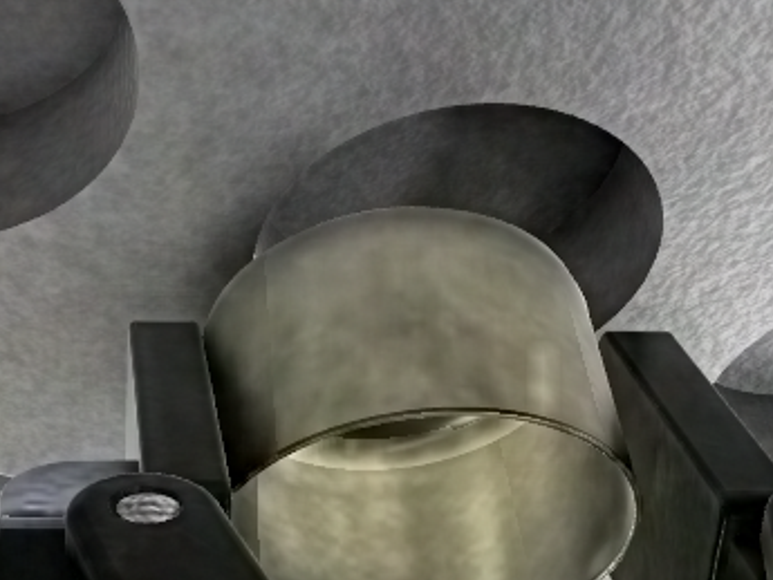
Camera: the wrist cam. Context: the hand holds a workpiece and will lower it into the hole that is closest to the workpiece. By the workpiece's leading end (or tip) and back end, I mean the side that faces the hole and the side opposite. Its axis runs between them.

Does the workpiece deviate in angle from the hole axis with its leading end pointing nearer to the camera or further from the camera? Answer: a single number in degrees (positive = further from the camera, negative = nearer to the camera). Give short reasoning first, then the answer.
Leading end at [386, 319]
20 mm back along its center line: [410, 476]
If it were straight, that would be at [410, 475]
The difference has a component of 1.5 px further from the camera
At about 5.92 px/mm, that's 1.5 / 5.92 = 0.3 mm
Its back end leans asin(0.3 / 20) = 1° that way, so its leading end points nearer to the camera
So: -1
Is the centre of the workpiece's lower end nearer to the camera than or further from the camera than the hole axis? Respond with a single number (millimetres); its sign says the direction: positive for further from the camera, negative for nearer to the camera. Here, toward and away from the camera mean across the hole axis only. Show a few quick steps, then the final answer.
Leading end at [386, 319], hole at [456, 258]
Gap along the axis ≈ 3.3 mm
Pushed straight in, it lands at [383, 296]
Its miss has a component of 24.3 px further from the camera
Scale that way ≈ 6.38 px/mm
Offset = 24.3 / 6.38 = 3.8 mm
So: 3.8
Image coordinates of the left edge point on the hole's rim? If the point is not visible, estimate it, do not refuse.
[256, 294]
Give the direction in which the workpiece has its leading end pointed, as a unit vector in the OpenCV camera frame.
[-0.04, -0.80, 0.59]
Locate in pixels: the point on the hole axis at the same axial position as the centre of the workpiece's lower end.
[460, 282]
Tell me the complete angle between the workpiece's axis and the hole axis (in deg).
1°
